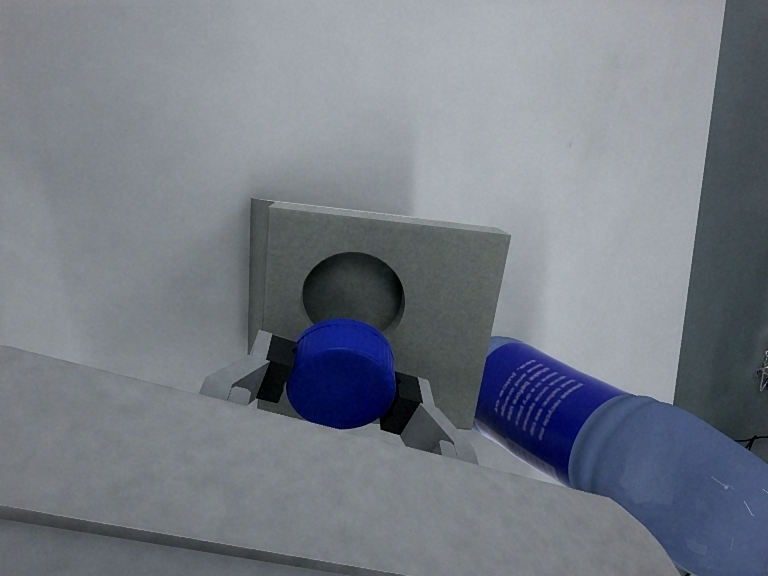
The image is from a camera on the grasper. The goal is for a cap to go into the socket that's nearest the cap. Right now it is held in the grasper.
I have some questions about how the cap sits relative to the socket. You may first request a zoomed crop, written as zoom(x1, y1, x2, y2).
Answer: zoom(210, 200, 500, 490)
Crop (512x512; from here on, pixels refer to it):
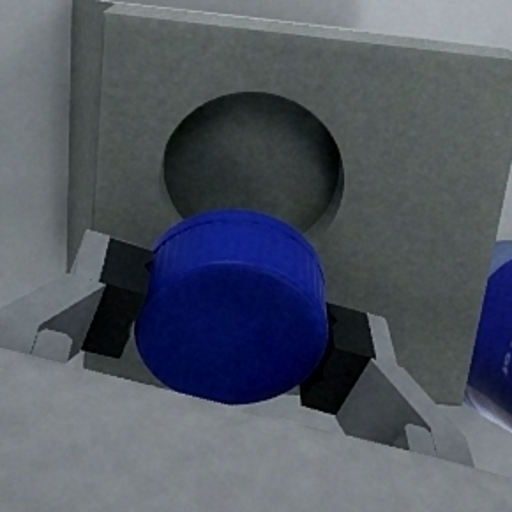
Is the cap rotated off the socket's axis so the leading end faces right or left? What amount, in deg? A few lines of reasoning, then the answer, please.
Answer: Leading end at (233, 283)
10 mm back along its center line: (232, 313)
If it were straight, that would be at (232, 304)
The difference has a component of 0.6 px left
At about 4.75 px/mm, that's 0.6 / 4.75 = 0.1 mm
Its back end leans asin(0.1 / 10) = 1° that way, so its leading end points right
Final answer: Right, 1°
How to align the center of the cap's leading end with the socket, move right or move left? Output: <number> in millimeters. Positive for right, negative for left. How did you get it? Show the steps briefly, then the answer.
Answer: Leading end at (233, 283), socket at (251, 182)
Gap along the axis ≈ 20.8 mm
Pushed straight in, it lands at (234, 246)
Its miss has a component of 17.8 px left
Scale that way ≈ 4.1 px/mm
Offset = 17.8 / 4.1 = 4.3 mm
Final answer: 4.3
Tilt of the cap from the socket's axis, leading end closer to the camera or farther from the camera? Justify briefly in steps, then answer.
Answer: Leading end at (233, 283)
10 mm back along its center line: (232, 313)
If it were straight, that would be at (232, 304)
The difference has a component of 9.9 px farther from the camera
At about 4.27 px/mm, that's 9.9 / 4.27 = 2.3 mm
Its back end leans asin(2.3 / 10) = 13° that way, so its leading end points closer to the camera
Final answer: Closer
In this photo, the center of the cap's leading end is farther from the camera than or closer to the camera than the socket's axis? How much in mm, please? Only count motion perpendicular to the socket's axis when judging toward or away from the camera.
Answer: Farther, 16.9 mm
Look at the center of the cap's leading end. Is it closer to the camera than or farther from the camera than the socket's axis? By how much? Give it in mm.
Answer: Farther, 16.9 mm
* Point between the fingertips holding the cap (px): (229, 294)
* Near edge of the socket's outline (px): (252, 91)
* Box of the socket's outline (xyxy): [158, 91, 343, 267]
